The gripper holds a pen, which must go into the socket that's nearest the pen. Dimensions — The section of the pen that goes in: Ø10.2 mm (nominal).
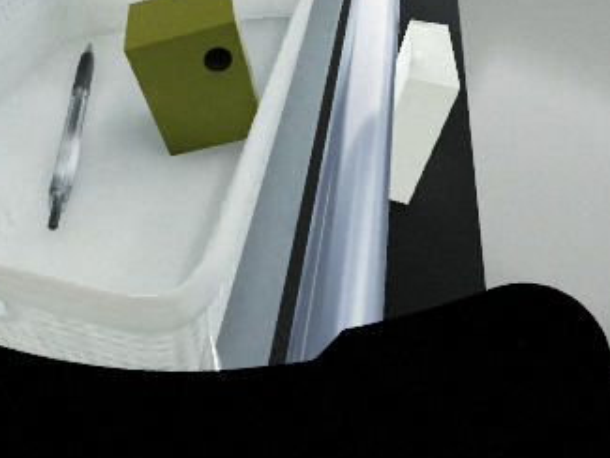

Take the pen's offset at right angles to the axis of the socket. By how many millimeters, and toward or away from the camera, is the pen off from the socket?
6.1 mm away from the camera.
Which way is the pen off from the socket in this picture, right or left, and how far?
Left, 9.4 mm
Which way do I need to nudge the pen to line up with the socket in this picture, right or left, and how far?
Right, 9.4 mm
